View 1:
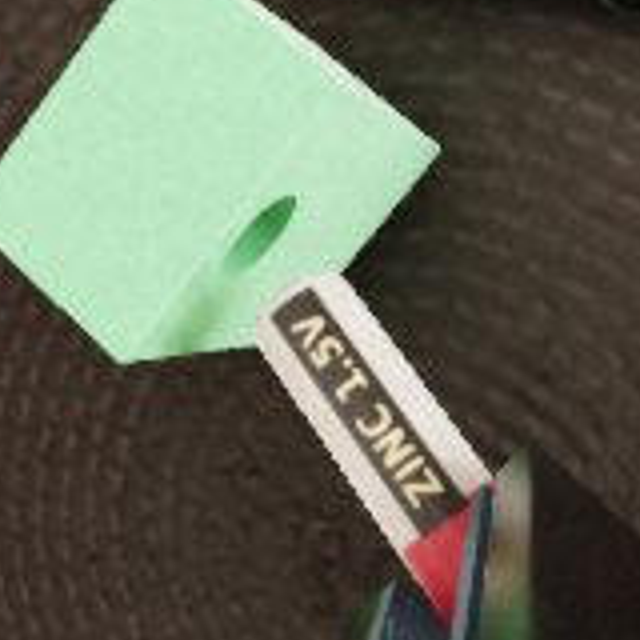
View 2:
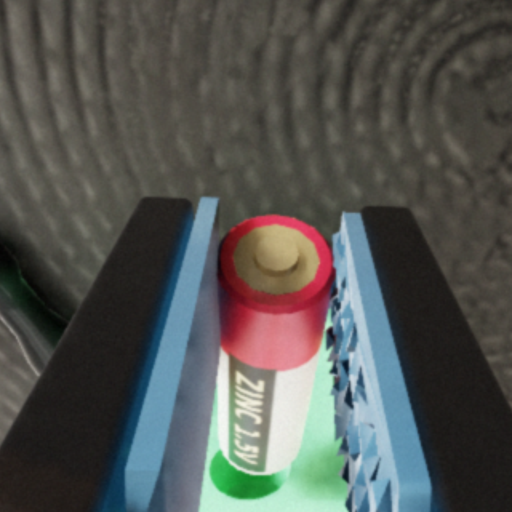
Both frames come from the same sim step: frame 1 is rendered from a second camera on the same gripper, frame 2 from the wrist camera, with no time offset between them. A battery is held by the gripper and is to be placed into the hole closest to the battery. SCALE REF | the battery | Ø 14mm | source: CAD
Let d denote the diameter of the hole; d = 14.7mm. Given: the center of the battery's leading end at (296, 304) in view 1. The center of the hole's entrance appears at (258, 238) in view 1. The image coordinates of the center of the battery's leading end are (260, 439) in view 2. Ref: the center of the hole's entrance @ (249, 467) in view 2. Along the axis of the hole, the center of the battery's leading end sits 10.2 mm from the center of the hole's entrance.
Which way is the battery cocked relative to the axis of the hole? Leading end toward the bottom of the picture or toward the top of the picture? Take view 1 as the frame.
Up

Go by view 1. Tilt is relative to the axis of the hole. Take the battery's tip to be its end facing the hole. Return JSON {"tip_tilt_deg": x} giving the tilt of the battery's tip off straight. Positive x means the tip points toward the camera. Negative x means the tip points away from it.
{"tip_tilt_deg": -15}

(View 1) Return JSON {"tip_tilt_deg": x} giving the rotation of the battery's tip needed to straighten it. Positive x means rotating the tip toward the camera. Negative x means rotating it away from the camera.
{"tip_tilt_deg": 15}

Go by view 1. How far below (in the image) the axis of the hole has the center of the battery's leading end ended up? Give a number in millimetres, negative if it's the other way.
+3

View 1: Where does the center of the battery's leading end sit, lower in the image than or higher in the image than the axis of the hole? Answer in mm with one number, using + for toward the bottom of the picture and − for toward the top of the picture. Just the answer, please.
+3

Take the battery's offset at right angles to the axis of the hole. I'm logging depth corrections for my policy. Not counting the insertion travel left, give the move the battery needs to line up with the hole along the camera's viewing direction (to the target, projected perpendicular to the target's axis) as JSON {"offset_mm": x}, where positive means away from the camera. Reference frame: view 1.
{"offset_mm": 1}

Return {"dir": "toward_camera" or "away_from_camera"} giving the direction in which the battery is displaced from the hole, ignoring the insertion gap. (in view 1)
{"dir": "toward_camera"}
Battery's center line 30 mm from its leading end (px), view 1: (426, 488)
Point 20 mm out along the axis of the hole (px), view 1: (369, 336)
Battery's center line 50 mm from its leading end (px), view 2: (276, 256)
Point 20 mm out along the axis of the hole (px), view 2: (241, 388)
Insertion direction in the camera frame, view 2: [0.02, 0.68, 0.73]
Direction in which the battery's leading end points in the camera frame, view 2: [-0.09, 0.43, 0.90]
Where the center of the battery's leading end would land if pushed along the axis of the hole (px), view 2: (263, 477)
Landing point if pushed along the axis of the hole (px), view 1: (240, 254)

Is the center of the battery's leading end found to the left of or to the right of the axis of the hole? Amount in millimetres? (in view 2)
Right, 2 mm

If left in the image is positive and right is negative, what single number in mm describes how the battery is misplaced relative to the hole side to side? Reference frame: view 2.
-2 mm
